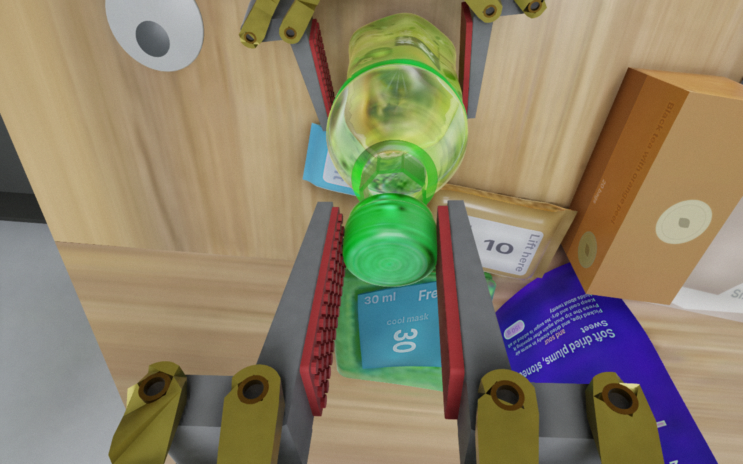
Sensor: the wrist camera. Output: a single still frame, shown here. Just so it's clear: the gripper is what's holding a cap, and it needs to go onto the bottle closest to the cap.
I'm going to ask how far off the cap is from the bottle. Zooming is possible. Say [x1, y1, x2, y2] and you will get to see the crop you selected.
[310, 140, 460, 290]
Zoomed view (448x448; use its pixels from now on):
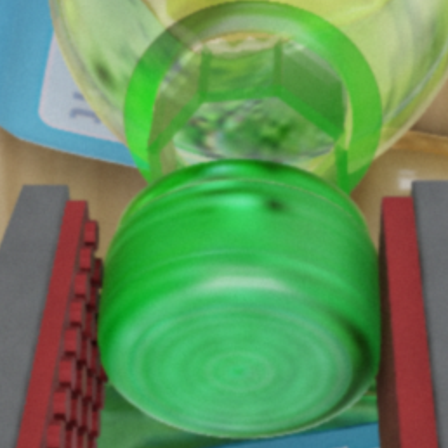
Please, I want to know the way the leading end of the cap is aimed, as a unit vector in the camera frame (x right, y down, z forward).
[0.05, -0.77, 0.63]
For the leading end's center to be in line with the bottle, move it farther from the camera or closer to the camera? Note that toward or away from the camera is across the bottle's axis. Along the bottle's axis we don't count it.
closer
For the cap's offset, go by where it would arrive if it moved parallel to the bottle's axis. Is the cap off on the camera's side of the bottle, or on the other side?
the other side
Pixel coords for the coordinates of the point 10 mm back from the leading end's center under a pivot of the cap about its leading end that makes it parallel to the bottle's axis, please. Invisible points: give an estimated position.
[239, 296]
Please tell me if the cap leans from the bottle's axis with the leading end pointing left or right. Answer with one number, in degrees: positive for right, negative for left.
-1
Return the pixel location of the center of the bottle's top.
[249, 177]
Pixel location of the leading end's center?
[242, 245]
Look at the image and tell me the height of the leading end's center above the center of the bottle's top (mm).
11.4
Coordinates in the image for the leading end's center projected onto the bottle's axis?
[246, 228]
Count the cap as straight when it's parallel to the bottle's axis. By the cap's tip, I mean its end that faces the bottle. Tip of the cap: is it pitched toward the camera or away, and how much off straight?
Toward, 17°
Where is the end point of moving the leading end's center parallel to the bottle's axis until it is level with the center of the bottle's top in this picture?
[245, 193]
